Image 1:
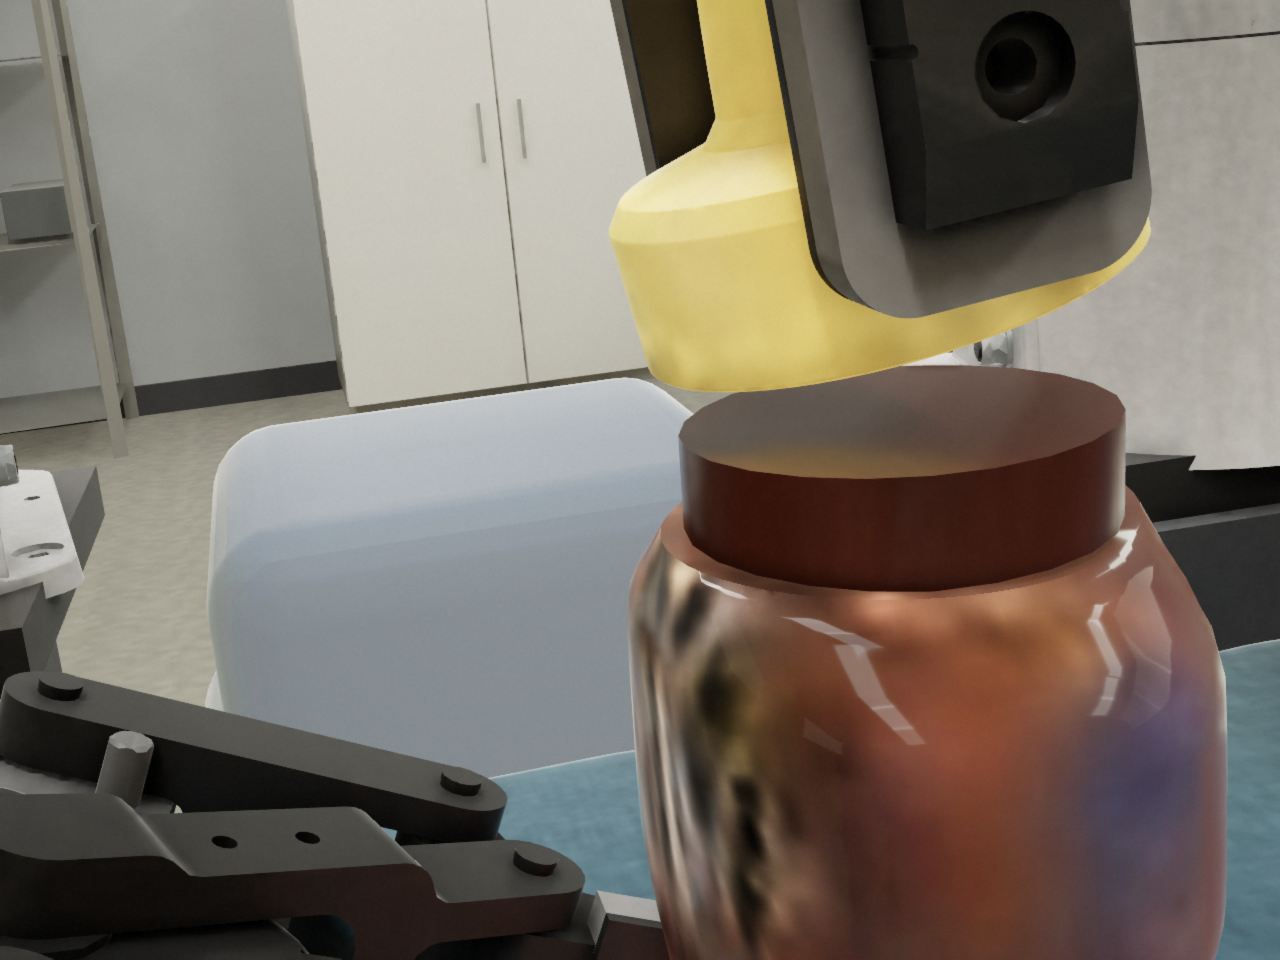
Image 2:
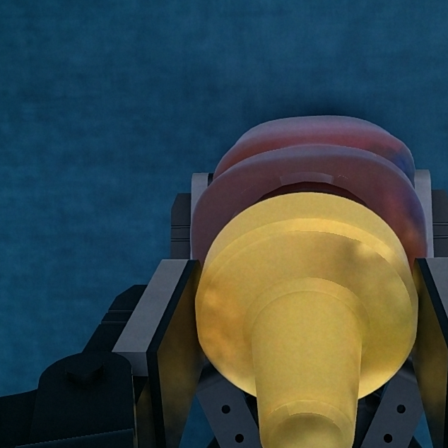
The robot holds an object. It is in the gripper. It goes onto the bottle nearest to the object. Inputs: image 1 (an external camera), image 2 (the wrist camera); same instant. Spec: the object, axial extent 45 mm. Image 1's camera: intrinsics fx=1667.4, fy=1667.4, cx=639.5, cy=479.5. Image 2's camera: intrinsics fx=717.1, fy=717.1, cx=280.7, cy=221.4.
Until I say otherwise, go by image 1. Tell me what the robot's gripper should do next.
Swing the object's back end 13 degrees to the right and 5 degrees further from the camera, pivoting on its leading end. Then guide it straight on.
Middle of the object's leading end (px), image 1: [892, 298]
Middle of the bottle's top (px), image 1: [895, 412]
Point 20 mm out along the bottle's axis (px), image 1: [883, 171]
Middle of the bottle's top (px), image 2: [308, 272]
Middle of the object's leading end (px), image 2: [306, 285]
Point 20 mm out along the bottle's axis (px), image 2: [307, 305]
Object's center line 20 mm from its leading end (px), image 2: [306, 346]
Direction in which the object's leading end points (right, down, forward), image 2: [0.03, -0.46, 0.89]
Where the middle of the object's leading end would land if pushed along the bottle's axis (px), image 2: [306, 271]
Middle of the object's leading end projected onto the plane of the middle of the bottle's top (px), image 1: [897, 411]

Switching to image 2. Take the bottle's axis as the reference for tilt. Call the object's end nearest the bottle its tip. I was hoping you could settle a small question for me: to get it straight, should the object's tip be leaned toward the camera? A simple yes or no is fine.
No

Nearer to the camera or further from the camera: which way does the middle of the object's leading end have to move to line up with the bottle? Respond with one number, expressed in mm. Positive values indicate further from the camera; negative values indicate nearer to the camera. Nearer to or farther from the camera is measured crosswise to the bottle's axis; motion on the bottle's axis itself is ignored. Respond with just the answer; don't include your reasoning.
0.3
